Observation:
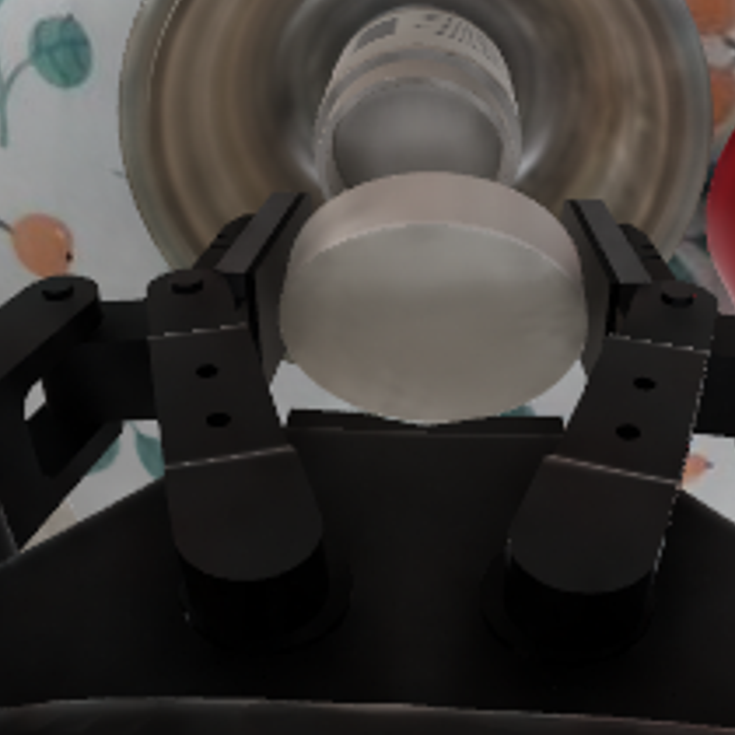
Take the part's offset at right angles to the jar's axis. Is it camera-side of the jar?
No.
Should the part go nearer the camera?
Yes
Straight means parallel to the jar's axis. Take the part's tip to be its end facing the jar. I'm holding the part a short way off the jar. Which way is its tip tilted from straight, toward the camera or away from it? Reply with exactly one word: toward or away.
toward
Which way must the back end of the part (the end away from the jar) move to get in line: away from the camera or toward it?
Toward it
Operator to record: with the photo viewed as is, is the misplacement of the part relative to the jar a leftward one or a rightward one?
Rightward
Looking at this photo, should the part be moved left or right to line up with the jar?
It should be moved left.
